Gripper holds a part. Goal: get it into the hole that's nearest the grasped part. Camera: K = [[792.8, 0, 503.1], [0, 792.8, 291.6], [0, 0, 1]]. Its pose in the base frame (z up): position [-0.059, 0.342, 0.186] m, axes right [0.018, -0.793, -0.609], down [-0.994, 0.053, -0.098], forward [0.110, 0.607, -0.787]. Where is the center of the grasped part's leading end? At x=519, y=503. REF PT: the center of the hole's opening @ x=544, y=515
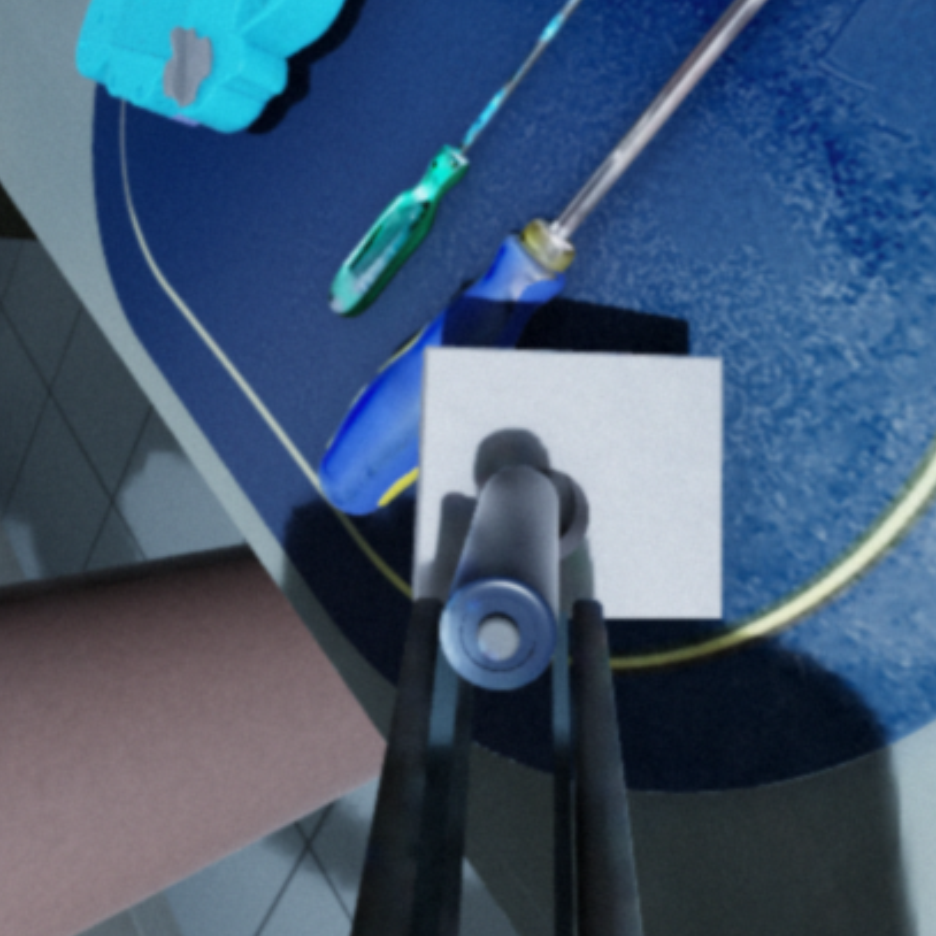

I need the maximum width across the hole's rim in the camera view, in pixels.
94

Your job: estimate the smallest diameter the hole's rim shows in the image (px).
90

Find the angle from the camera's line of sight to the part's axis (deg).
18

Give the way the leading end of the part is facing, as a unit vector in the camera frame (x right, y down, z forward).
[0.07, -0.05, 1.00]

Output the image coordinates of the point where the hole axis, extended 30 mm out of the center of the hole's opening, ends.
x=579, y=549

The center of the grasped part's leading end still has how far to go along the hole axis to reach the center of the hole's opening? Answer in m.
Can't tell exactly when looking along the axis: probably 0.0010 to 0.0170 m. A look from the side would help.

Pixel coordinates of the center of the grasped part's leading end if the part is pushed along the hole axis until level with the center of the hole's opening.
x=514, y=498

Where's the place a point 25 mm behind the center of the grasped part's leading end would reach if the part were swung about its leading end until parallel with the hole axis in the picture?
x=543, y=529

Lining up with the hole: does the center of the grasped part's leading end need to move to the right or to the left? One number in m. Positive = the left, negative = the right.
-0.0056

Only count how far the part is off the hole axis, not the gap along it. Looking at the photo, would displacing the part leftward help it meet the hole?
No

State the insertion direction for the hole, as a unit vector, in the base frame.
[0.00, 0.70, -0.71]

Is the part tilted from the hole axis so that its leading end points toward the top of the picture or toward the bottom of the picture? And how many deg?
9° up

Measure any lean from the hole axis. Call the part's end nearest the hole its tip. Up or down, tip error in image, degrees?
Up 9°

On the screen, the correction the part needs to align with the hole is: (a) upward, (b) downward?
(b) downward

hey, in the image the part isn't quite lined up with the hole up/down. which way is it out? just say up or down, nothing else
up

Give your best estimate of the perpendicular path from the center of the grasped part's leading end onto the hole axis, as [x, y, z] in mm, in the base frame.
[-3.2, -4.0, -4.0]

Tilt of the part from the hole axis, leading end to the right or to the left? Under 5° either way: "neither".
right

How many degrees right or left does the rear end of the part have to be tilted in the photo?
11° right.

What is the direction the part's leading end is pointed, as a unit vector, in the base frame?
[0.16, 0.54, -0.82]
